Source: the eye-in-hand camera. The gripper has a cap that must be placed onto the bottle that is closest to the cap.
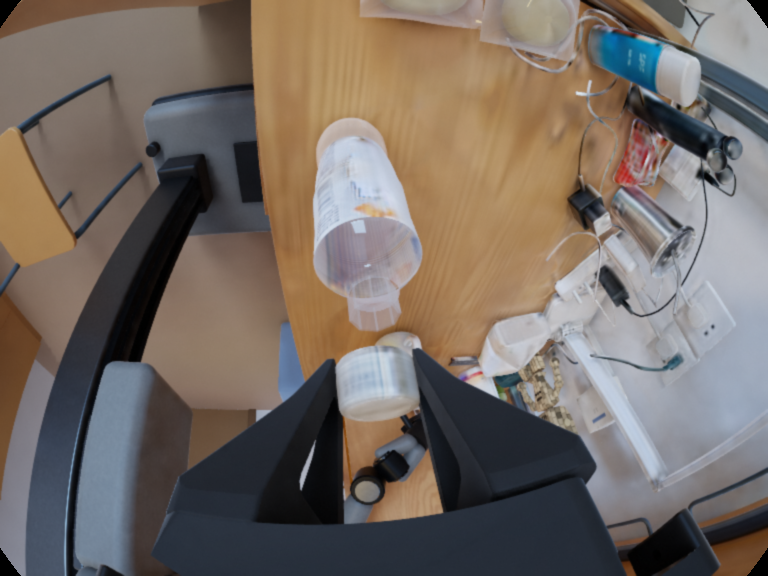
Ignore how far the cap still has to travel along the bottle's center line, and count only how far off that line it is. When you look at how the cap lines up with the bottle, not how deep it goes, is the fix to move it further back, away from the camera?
Yes
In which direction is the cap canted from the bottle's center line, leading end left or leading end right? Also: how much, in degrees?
Right, 1°
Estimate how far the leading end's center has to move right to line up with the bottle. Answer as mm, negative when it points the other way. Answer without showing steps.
3.6
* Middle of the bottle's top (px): (375, 317)
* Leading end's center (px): (373, 362)
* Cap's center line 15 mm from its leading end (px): (379, 399)
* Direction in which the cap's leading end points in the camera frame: [-0.14, -0.75, 0.64]
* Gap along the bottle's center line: 29.4 mm
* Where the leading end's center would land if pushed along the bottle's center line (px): (365, 303)
